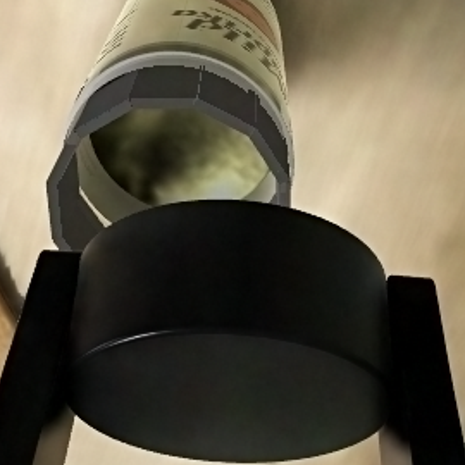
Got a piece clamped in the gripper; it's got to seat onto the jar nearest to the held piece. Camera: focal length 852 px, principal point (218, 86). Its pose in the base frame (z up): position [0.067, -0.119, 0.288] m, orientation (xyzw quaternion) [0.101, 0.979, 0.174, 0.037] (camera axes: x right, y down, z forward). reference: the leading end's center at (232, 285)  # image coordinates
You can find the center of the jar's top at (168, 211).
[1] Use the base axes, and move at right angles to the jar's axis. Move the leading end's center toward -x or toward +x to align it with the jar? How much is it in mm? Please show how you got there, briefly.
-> Move to the right ≈ -12.1 mm, along [-0.95, 0.31, 0.00]
Move further from the camera ≈ -3.8 mm, along [0.31, 0.95, 0.00]
x: -12.1 × -0.95 + -3.8 × 0.31 = 10.3 mm
Answer: 10.3 mm +x
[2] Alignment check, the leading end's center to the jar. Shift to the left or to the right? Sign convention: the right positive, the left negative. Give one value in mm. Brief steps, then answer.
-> Leading end at (232, 285), jar at (168, 211)
Gap along the axis ≈ 15.1 mm
Pushed straight on, it lands at (234, 237)
Its miss has a component of 68.0 px to the right
Scale that way ≈ 5.63 px/mm
Offset = 68.0 / 5.63 = 12.1 mm
Answer: -12.1
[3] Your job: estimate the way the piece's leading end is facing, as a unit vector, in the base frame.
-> [-0.10, -0.45, -0.89]
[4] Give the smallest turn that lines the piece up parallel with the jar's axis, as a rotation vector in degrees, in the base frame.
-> [27, -6, 0]
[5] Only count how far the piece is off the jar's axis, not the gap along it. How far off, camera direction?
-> 3.8 mm too far from the camera.
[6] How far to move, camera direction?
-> 3.8 mm toward the camera.
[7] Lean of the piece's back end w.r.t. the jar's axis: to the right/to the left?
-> right
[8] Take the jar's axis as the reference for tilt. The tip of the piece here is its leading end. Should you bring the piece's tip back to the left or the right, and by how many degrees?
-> The right, 2°
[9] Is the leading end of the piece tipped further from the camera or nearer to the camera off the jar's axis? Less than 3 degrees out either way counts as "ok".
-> nearer
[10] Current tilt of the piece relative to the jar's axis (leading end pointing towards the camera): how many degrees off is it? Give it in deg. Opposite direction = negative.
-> 27
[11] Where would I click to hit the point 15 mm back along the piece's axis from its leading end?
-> (229, 375)
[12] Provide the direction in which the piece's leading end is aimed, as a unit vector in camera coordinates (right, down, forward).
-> [0.04, -0.74, 0.67]
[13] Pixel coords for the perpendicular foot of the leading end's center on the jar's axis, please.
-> (159, 256)
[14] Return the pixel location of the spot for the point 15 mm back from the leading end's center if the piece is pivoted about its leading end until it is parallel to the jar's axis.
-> (229, 343)
